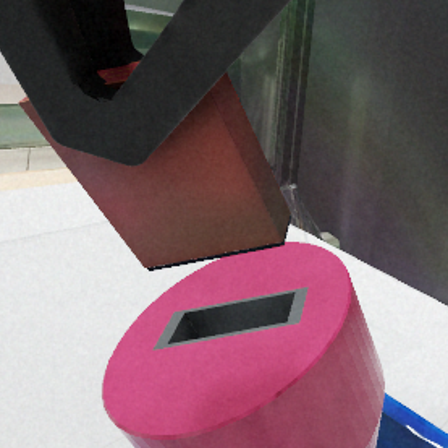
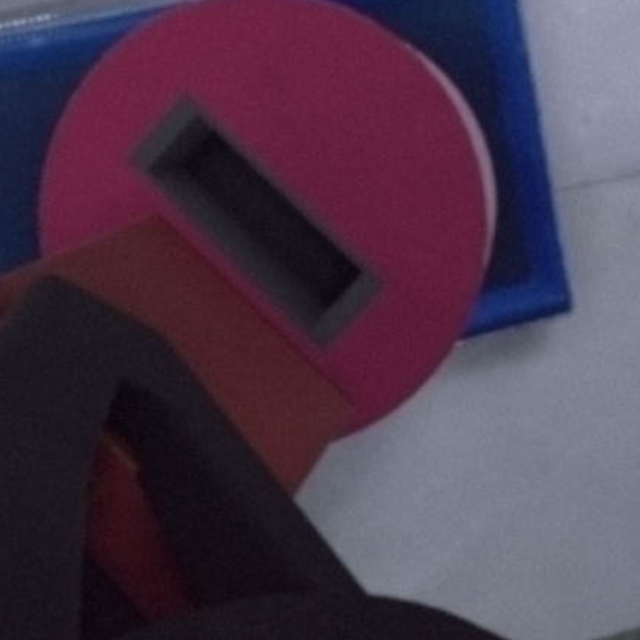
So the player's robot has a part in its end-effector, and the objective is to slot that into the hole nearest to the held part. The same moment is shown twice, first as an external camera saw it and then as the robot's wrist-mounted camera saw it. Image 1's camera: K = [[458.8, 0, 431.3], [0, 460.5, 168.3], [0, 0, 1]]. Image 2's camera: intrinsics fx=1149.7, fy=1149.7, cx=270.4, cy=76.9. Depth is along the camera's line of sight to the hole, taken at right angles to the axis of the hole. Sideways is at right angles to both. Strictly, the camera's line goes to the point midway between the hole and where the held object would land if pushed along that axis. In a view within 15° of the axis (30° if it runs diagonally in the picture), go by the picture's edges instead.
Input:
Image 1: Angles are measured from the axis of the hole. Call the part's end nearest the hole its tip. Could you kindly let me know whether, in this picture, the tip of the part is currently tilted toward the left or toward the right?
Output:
The tip is tilted toward the right.
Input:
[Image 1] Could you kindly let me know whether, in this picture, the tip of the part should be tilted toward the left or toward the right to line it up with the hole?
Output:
The tip should be tilted toward the left.
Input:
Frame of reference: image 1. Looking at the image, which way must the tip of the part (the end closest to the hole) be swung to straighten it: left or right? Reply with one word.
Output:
left
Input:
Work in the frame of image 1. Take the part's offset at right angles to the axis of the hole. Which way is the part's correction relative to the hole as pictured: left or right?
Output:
Left
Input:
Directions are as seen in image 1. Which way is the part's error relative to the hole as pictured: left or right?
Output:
Right
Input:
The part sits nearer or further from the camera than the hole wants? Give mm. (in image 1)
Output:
Nearer, 10.5 mm.
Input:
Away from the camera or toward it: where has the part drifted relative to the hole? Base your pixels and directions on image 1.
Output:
Toward it
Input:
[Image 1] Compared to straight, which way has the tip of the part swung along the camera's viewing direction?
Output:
Away from the camera
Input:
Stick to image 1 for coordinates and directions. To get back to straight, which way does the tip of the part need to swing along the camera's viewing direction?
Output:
Toward the camera
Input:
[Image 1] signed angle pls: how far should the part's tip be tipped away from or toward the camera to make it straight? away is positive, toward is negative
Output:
-5°
